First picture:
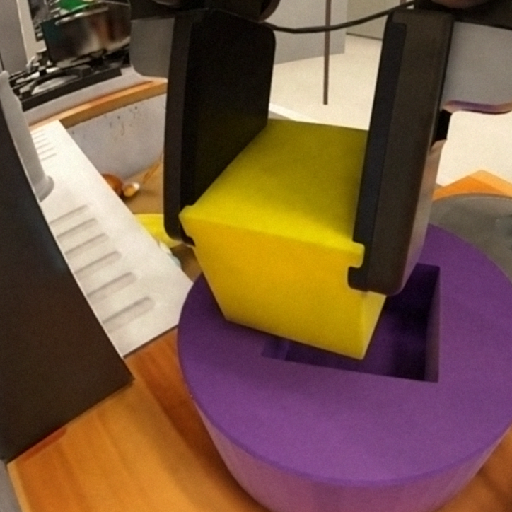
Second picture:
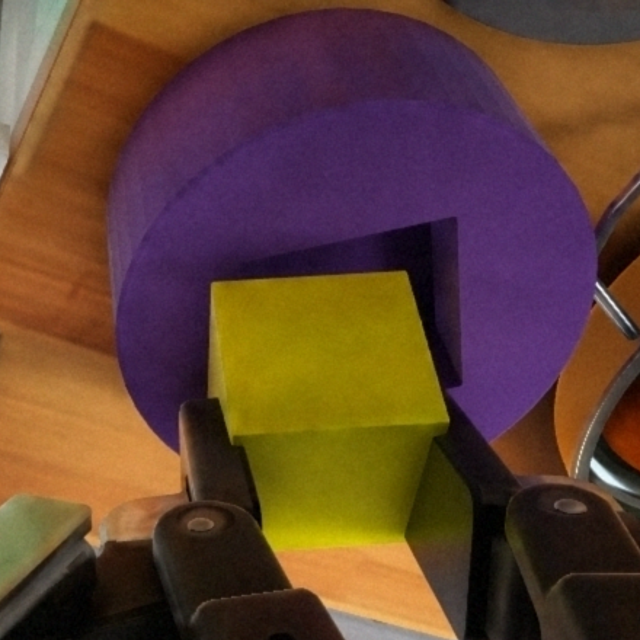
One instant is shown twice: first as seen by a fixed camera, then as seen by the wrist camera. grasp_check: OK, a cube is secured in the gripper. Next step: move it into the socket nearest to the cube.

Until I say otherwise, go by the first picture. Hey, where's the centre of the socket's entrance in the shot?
(361, 305)
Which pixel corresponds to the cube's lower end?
(318, 281)
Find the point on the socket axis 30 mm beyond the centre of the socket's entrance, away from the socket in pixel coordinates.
(373, 174)
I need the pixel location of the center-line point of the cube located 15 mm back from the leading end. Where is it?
(310, 229)
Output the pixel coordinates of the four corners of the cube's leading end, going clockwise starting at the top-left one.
(285, 220), (404, 246), (362, 361), (225, 319)
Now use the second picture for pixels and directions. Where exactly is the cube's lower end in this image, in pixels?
(300, 343)
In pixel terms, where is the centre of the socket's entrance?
(356, 327)
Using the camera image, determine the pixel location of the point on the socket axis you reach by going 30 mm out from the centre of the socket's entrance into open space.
(402, 455)
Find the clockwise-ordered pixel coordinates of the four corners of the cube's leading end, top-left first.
(211, 281), (407, 270), (378, 398), (206, 408)
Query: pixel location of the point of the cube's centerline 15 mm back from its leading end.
(315, 418)
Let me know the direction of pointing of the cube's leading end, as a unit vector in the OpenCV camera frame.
[-0.07, -0.78, 0.62]
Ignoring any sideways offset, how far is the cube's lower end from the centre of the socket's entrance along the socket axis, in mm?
3.4 mm
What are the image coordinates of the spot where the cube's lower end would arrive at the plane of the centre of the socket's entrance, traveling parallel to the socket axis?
(297, 330)
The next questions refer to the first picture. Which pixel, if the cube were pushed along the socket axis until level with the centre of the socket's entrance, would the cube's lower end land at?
(318, 293)
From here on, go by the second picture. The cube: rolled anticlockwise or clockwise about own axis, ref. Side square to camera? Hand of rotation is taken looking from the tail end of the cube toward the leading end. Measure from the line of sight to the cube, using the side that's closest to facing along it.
Clockwise
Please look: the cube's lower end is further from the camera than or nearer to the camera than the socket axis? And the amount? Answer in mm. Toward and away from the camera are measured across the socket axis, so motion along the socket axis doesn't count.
3.2 mm nearer
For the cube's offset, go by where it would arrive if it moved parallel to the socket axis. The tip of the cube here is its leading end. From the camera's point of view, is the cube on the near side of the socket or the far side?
The near side.
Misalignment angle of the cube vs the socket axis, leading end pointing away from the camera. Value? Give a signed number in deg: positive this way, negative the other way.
-10
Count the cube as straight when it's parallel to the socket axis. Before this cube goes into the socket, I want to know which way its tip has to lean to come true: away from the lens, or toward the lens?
Away from the lens
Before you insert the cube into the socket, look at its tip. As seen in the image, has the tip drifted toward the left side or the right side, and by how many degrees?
The right side, 4 degrees
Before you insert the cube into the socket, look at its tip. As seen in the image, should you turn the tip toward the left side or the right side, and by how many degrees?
The left side, 4 degrees
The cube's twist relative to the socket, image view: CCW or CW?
CW
